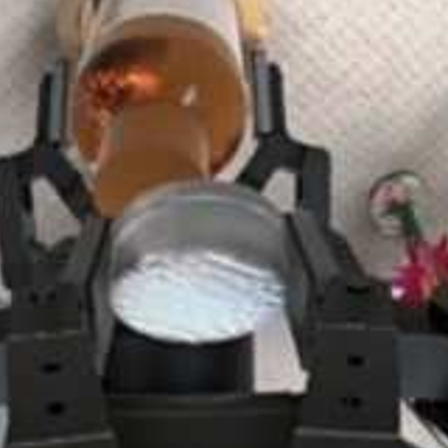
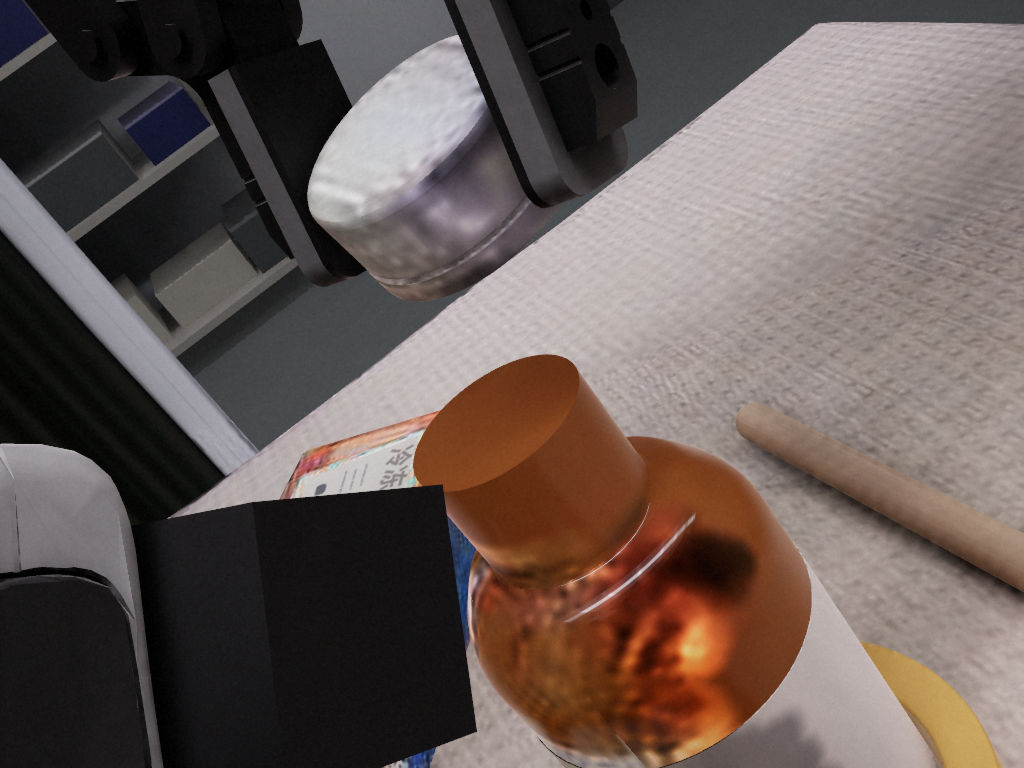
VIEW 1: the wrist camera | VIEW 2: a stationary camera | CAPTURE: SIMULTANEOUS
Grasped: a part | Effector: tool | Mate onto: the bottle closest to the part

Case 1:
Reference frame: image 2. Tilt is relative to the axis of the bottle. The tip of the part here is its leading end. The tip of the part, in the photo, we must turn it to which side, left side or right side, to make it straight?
left
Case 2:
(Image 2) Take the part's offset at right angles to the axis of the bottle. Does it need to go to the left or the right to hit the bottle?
left
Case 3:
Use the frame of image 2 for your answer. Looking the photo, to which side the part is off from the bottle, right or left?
Right
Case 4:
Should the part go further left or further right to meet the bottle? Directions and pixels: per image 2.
left
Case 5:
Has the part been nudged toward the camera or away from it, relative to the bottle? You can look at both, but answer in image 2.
Away from it
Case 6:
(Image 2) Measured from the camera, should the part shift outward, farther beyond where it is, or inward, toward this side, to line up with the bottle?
Inward
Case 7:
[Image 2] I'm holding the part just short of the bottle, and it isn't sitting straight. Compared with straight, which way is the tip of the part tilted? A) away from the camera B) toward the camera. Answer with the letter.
A
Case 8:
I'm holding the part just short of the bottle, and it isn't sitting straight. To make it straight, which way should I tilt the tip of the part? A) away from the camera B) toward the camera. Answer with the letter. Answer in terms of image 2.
B
